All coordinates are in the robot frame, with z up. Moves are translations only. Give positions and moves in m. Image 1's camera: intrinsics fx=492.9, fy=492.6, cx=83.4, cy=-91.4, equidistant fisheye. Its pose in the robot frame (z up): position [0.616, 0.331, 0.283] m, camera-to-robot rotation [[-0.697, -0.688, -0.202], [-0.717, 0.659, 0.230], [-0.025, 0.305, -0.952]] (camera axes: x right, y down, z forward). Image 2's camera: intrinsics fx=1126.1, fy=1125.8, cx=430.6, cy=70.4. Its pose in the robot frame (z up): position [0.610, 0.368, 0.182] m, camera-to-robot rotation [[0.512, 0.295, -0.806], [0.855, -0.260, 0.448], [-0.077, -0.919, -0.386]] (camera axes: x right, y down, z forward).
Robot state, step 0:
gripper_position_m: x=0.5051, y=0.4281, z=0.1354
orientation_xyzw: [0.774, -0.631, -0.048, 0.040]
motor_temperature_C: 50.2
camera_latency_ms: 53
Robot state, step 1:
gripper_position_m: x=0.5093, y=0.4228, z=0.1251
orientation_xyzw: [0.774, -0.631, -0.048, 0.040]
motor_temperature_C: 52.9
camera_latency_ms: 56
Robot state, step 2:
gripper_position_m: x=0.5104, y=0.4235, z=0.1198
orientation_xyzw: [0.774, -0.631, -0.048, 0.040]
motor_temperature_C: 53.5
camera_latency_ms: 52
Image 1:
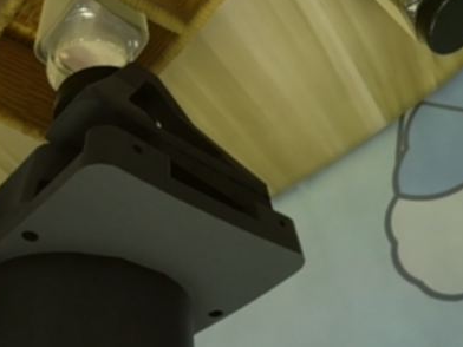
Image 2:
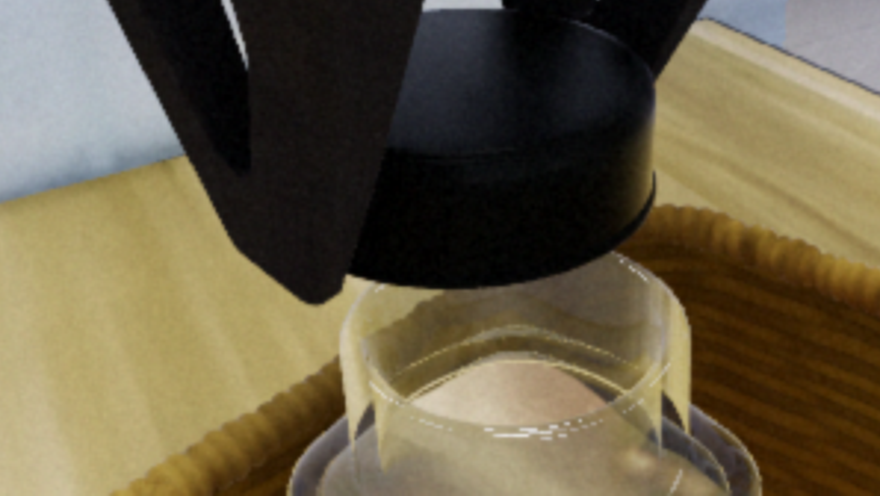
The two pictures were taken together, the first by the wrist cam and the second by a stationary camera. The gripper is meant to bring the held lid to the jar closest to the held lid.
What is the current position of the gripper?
x=0.5104, y=0.4235, z=0.1198
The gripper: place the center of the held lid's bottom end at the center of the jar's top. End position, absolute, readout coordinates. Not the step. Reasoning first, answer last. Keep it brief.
Now at x=0.5104, y=0.4235, z=0.1198
Move by x=0.0108, y=-0.0011, z=-0.0120
x: 0.5104 + 0.0108 = 0.5212
y: 0.4235 - 0.0011 = 0.4224
z: 0.1198 - 0.0120 = 0.1078
Final answer: x=0.5212, y=0.4224, z=0.1078
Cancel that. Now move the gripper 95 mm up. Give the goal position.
x=0.5104, y=0.4235, z=0.2148
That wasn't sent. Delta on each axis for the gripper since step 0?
x=0.0053, y=-0.0046, z=-0.0156
